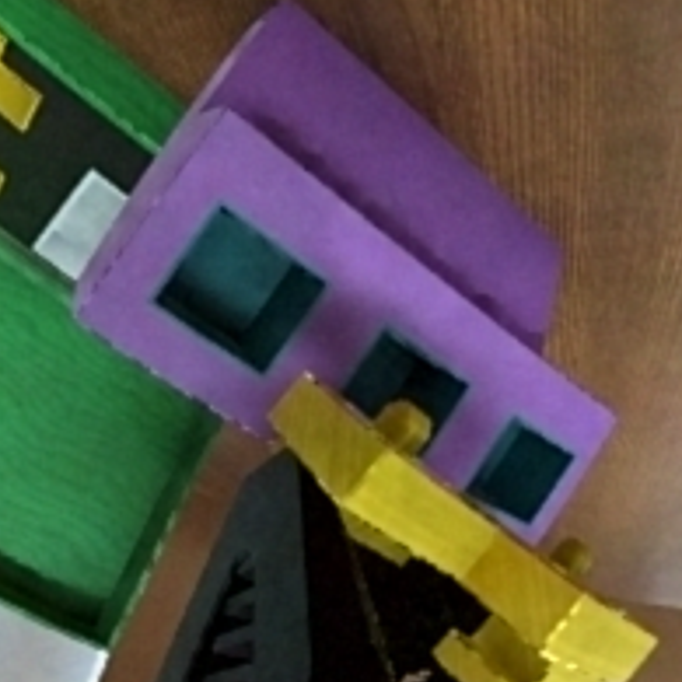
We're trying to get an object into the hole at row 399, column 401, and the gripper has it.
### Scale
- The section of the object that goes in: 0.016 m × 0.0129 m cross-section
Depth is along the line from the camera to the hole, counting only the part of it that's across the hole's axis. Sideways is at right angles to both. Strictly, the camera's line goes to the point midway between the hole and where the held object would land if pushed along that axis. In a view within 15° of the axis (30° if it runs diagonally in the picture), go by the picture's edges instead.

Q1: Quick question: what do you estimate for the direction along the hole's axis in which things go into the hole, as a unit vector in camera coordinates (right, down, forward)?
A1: [-0.45, -0.07, 0.89]

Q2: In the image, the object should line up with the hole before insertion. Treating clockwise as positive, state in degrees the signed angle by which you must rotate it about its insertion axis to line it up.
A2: -7°

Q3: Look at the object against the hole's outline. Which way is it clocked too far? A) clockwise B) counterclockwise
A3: A

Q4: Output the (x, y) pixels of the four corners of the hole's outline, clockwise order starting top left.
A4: [386, 326], [469, 385], [415, 465], [326, 414]

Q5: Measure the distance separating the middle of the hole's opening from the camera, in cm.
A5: 11.0 cm

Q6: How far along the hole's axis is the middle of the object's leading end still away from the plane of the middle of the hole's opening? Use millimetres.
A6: 3.0 mm

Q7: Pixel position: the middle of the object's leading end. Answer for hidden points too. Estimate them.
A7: [333, 445]

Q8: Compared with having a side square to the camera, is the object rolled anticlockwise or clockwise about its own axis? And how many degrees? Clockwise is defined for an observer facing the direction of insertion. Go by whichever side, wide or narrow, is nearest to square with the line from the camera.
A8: 8 deg anticlockwise

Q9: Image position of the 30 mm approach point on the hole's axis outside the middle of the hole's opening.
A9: [509, 475]

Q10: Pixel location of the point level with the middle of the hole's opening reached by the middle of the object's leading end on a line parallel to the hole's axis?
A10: [326, 437]

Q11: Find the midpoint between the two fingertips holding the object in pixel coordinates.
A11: [329, 496]

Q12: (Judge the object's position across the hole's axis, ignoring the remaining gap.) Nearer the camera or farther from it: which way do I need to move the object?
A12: Farther from it.

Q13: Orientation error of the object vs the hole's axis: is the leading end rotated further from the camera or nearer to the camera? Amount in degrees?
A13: 1 deg nearer
